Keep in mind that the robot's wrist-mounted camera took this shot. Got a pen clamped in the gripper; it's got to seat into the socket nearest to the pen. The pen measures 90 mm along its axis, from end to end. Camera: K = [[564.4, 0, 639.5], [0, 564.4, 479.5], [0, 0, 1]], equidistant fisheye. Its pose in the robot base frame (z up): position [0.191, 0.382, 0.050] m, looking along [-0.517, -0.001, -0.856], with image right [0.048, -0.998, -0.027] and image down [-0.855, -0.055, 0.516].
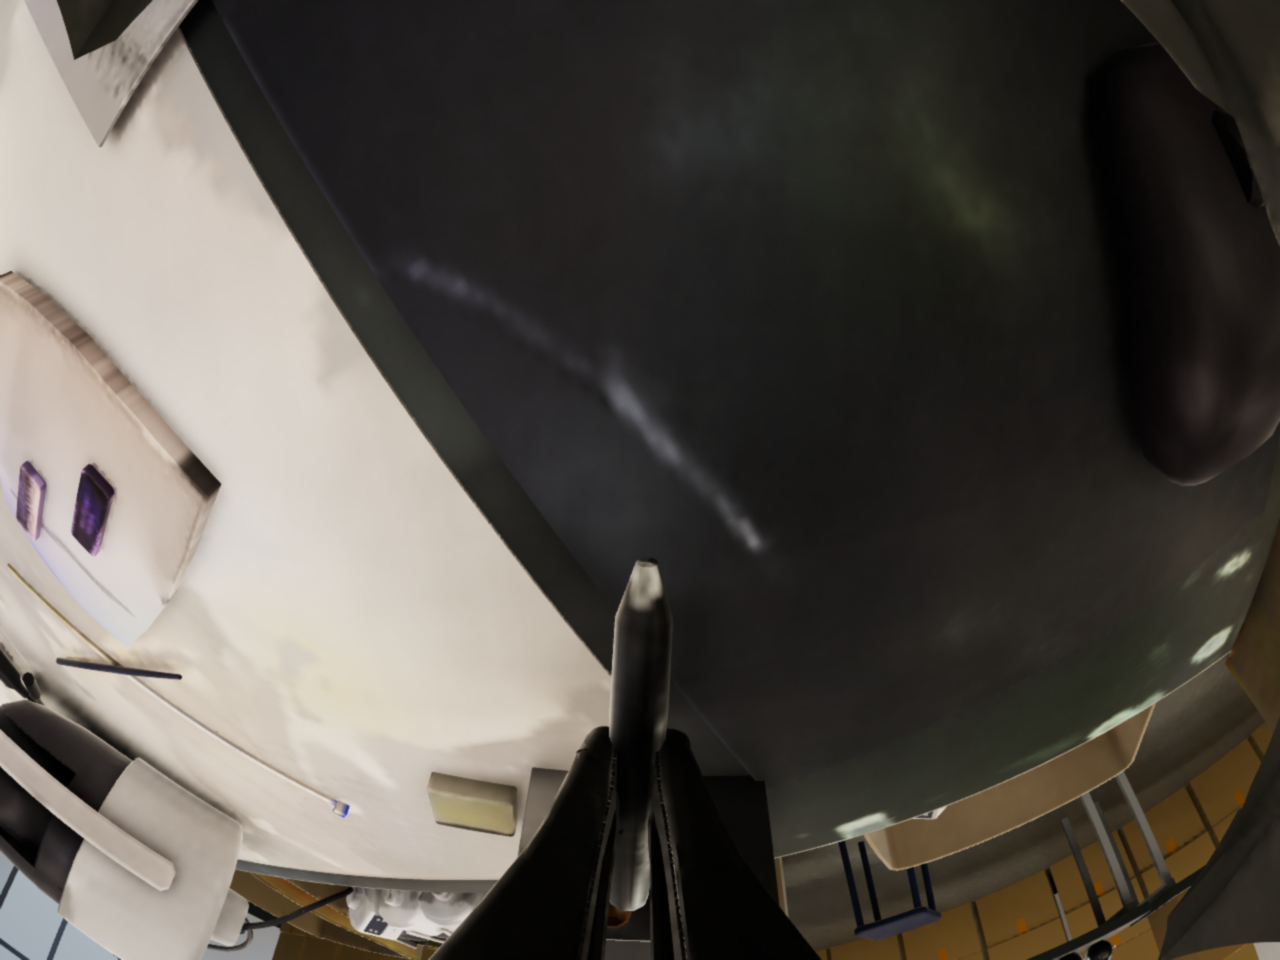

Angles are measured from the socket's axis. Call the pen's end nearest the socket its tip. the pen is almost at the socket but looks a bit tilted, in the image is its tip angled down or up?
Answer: its tip is angled down.
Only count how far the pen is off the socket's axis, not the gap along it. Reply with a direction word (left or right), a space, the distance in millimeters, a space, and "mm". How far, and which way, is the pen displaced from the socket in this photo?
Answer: right 4 mm
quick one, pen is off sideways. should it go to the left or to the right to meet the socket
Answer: to the left
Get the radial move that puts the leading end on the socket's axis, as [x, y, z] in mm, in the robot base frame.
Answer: [0.0, 3.9, -5.2]
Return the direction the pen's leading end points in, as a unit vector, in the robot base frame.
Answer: [-0.98, -0.01, 0.19]
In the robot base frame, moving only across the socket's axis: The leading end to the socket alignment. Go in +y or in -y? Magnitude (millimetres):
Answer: +y, 4 mm
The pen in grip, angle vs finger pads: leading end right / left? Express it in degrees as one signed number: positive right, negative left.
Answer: 0
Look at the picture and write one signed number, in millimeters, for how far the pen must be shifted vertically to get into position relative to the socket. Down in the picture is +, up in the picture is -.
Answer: -5 mm
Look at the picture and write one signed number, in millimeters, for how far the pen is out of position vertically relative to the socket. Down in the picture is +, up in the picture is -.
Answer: +5 mm
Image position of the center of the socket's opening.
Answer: (611, 910)
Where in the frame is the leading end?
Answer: (627, 894)
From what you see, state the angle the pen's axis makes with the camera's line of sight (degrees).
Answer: 28 degrees
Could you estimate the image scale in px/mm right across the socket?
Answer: 3.5
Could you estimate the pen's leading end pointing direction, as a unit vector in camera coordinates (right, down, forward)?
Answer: [-0.04, 0.94, 0.34]
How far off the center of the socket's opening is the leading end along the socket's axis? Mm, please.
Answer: 35 mm
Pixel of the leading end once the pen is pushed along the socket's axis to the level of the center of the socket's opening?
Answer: (623, 927)
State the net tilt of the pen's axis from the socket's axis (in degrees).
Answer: 11 degrees
